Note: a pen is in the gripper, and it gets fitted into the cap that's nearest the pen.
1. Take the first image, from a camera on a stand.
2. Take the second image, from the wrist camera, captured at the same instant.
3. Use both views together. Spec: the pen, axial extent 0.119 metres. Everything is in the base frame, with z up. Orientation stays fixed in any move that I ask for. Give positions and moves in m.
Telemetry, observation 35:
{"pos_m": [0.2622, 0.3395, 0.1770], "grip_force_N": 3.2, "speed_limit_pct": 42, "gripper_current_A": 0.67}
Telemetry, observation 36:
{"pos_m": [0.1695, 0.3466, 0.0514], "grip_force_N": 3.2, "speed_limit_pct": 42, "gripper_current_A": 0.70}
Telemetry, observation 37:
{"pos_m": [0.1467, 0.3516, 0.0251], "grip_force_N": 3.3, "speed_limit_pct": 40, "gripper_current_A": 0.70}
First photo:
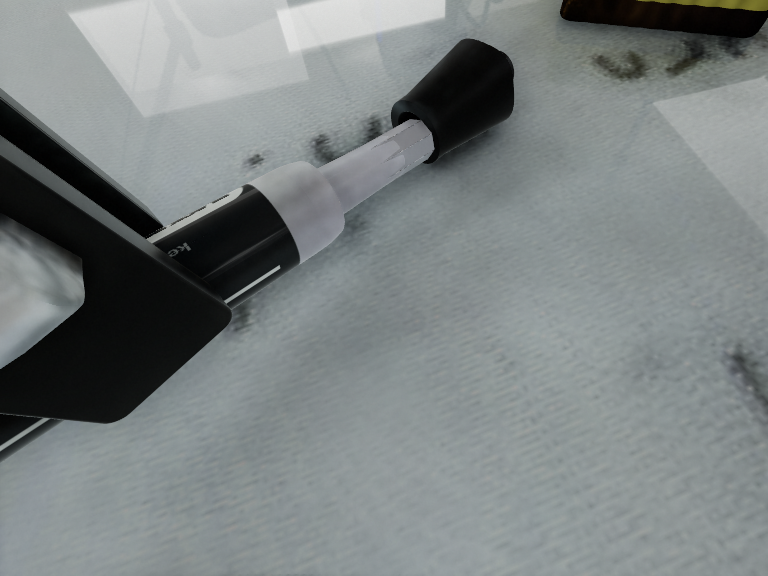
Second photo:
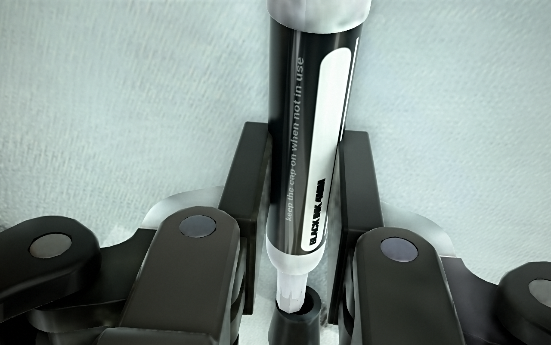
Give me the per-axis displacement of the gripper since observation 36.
[-0.0228, 0.0050, -0.0263]
